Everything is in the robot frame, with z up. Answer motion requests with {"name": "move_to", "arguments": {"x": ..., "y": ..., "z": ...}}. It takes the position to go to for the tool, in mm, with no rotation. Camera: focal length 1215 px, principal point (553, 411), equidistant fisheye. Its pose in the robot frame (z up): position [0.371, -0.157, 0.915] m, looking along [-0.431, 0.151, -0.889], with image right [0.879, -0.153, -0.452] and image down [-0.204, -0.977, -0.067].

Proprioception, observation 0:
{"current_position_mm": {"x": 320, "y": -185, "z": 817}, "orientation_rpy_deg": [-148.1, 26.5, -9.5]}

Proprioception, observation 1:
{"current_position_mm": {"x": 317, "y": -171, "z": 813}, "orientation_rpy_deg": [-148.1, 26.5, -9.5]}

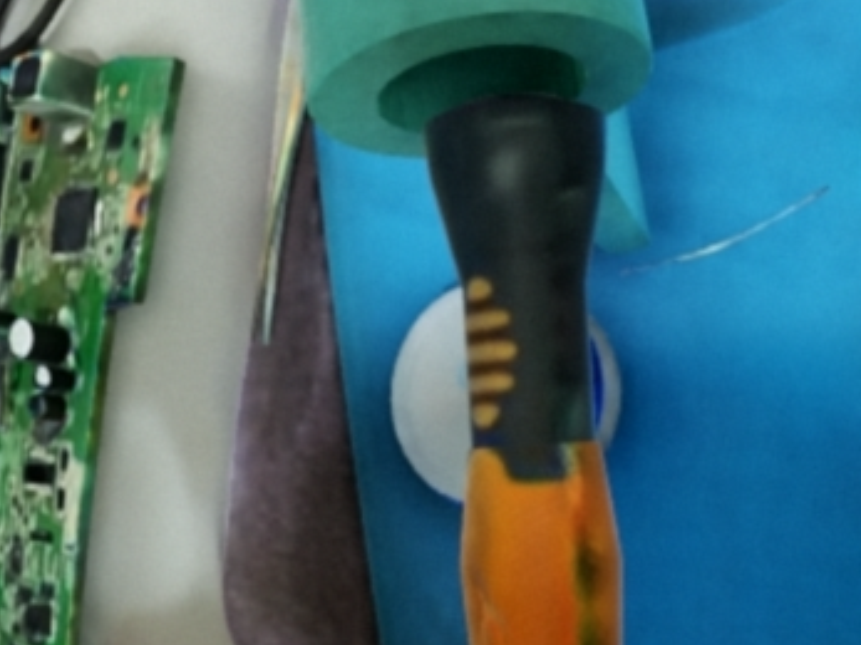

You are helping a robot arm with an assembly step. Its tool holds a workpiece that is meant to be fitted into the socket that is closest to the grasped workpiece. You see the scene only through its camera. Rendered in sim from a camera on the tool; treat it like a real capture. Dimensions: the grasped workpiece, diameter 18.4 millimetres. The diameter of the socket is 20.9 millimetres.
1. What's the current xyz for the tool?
{"x": 317, "y": -171, "z": 813}

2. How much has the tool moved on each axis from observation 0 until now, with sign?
{"x": -3, "y": 14, "z": -4}
